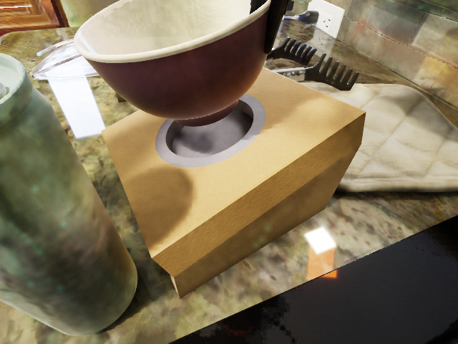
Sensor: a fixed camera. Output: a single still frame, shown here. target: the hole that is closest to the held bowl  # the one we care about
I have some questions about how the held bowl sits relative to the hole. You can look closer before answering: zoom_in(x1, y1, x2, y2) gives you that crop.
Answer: zoom_in(90, 0, 370, 280)
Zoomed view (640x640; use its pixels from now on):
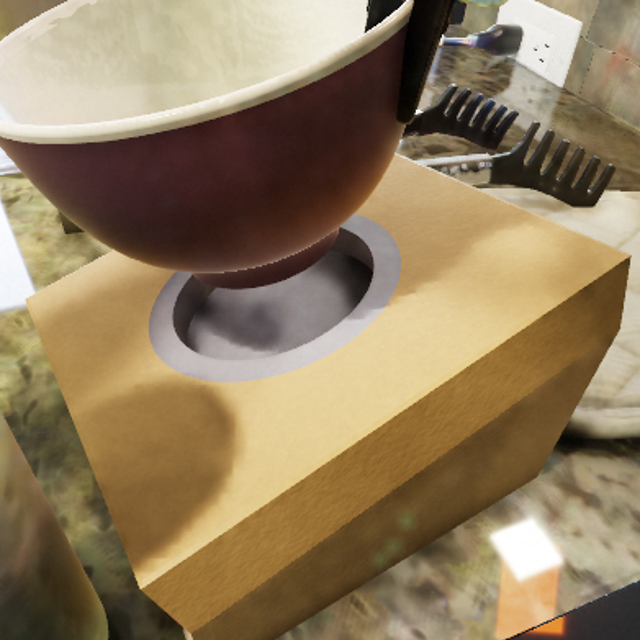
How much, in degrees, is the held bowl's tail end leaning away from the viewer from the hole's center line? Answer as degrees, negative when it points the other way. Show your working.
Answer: If it were straight, the held bowl would be seen about 60° from end-on
It's seen about 57° from end-on
Its tail end leans 60 - 57 = 3° toward the viewer, so its leading end points away from the viewer
So: -3
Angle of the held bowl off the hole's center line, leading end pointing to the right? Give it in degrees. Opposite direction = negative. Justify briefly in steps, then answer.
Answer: Leading end at (260, 236)
50 mm back along its center line: (211, 75)
If it were straight, that would be at (198, 76)
The difference has a component of 11.4 px to the right
At about 3.83 px/mm, that's 11.4 / 3.83 = 3.0 mm
Its tail end leans asin(3.0 / 50) = 3° that way, so its leading end points to the left
So: -3
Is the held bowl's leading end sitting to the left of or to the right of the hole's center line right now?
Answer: Right
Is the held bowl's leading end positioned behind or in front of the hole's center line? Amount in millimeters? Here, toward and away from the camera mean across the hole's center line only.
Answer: 6.5 mm behind
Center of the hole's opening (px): (270, 285)
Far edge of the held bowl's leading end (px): (245, 198)
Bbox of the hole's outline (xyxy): [172, 223, 373, 360]
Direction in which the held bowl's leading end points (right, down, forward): [0.19, 0.64, 0.75]
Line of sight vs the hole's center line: 56°
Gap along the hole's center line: 14.1 mm
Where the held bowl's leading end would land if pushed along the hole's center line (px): (274, 271)
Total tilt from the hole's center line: 5°
